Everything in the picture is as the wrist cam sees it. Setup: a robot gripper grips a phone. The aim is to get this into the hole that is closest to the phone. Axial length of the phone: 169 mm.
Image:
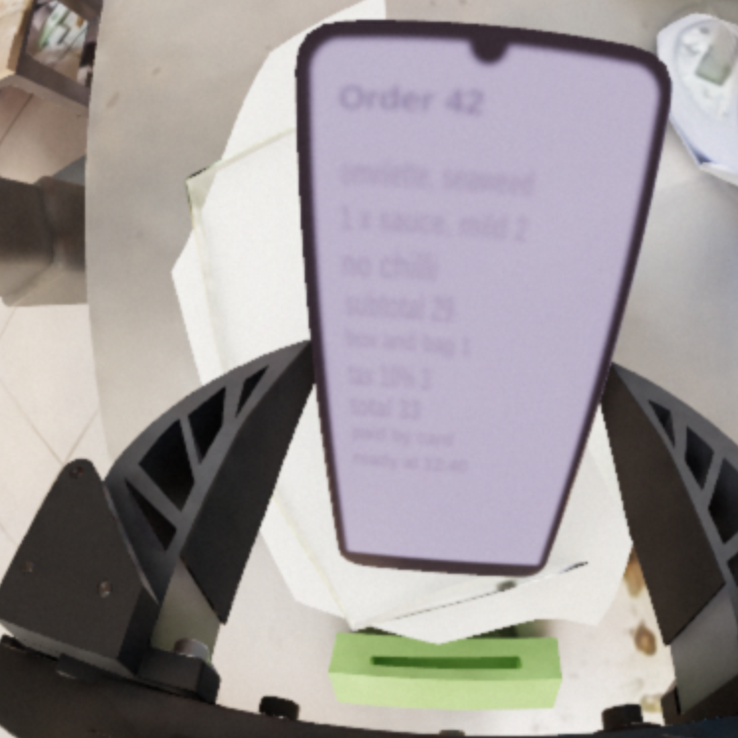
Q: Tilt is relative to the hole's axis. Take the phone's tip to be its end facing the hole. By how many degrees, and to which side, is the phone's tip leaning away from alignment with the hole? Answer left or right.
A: 4 degrees, left

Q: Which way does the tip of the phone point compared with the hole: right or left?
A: Left

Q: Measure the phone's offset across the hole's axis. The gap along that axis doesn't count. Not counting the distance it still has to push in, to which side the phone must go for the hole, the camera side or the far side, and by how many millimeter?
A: To the far side, 14 mm.

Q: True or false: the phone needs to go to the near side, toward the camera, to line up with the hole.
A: False

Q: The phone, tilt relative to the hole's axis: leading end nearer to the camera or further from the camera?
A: further

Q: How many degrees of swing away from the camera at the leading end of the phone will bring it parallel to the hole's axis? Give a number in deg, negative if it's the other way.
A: -9
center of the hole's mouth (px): [445, 662]
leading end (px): [441, 568]
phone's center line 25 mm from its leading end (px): [444, 527]
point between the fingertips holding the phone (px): [457, 383]
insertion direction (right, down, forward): [0.00, 0.88, 0.48]
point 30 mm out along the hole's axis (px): [444, 628]
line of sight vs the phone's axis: 33°
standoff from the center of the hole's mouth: 88 mm
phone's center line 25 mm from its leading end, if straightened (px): [439, 518]
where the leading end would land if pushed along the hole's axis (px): [444, 684]
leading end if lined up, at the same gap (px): [443, 542]
